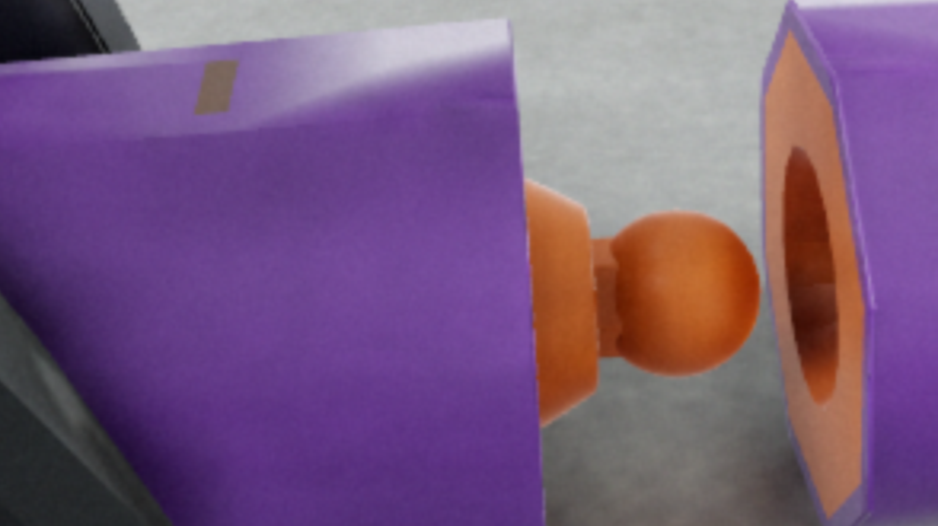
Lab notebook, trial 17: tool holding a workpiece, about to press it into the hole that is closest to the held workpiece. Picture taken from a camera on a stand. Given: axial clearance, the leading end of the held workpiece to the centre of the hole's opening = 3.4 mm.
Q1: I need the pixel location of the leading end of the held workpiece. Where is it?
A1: (759, 287)
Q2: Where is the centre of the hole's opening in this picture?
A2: (810, 276)
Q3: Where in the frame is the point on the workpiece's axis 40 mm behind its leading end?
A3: (135, 329)
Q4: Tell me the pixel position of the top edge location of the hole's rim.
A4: (796, 149)
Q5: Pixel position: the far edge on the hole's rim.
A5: (789, 278)
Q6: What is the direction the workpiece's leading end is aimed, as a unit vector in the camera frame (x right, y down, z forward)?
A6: [0.99, -0.06, 0.10]
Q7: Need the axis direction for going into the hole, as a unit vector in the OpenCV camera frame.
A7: [0.98, -0.11, 0.14]
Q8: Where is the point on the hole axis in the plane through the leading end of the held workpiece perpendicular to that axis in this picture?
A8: (759, 281)
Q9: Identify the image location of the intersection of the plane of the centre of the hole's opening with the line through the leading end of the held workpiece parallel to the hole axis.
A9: (810, 281)
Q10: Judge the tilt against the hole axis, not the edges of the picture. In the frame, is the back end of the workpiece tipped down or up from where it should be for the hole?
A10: up
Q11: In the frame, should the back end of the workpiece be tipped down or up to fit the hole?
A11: down
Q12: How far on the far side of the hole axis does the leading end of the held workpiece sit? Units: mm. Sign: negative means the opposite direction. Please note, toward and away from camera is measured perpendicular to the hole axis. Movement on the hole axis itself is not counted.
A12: 0
